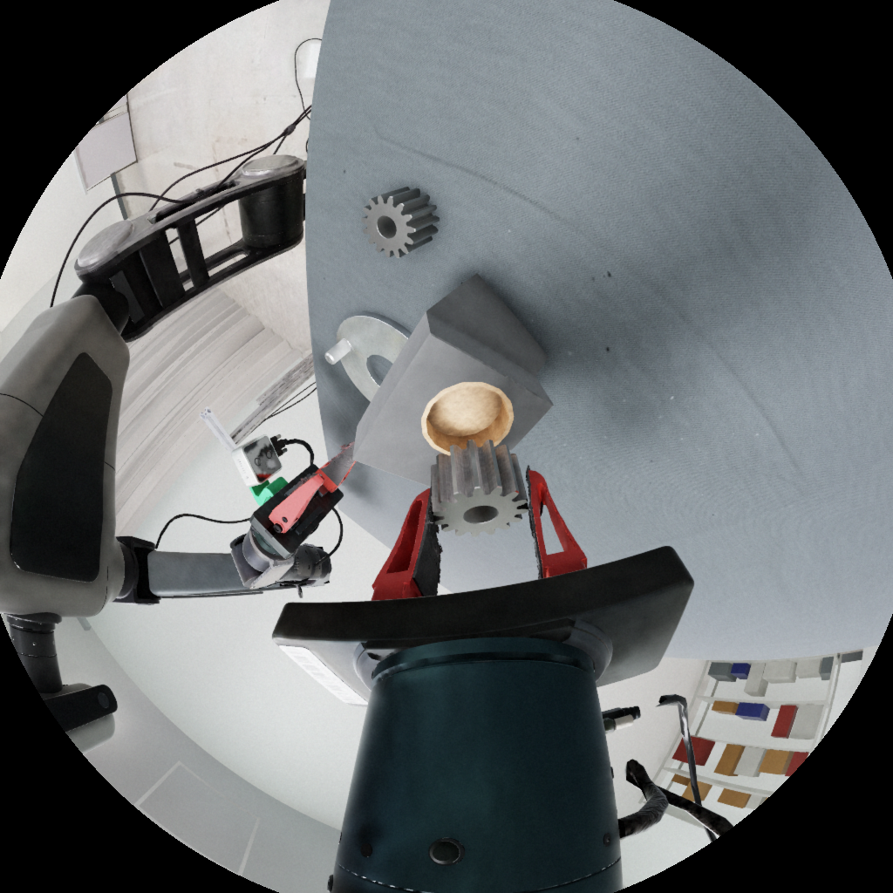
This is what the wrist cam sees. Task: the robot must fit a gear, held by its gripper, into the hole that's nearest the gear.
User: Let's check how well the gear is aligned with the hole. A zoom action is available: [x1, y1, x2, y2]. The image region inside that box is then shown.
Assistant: [350, 330, 590, 570]
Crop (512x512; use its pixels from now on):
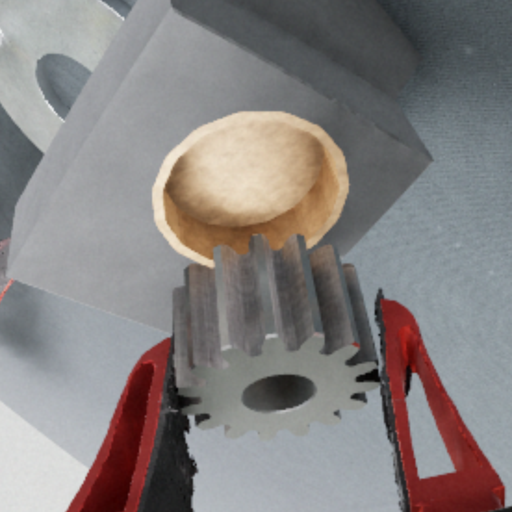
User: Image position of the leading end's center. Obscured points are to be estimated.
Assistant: (265, 296)
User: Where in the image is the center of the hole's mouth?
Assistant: (252, 197)
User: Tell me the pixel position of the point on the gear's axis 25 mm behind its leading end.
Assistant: (278, 392)
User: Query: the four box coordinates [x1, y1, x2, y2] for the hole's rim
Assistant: [162, 121, 338, 263]
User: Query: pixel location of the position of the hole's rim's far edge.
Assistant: (268, 260)
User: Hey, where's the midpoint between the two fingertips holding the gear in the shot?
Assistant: (273, 337)
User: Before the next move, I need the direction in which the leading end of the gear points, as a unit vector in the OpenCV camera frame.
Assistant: [-0.05, -0.74, 0.67]
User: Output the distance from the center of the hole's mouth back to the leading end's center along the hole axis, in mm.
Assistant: 26.6 mm
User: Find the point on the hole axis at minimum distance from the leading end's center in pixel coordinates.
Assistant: (272, 271)
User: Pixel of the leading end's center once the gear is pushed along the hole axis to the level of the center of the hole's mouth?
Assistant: (247, 222)
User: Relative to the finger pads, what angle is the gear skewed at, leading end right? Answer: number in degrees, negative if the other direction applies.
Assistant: 0
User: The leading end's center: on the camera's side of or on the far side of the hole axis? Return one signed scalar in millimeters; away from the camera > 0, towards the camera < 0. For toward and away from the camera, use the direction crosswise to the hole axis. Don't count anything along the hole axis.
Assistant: +7.3
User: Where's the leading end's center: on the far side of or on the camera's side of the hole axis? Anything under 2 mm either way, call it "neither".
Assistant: Far side
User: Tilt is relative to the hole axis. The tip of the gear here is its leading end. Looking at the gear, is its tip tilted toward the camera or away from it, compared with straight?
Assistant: toward
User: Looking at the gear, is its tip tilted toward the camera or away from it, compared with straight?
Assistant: toward
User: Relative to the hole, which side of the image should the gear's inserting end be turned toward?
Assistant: Left
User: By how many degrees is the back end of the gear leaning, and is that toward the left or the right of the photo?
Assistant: 5°, toward the left.
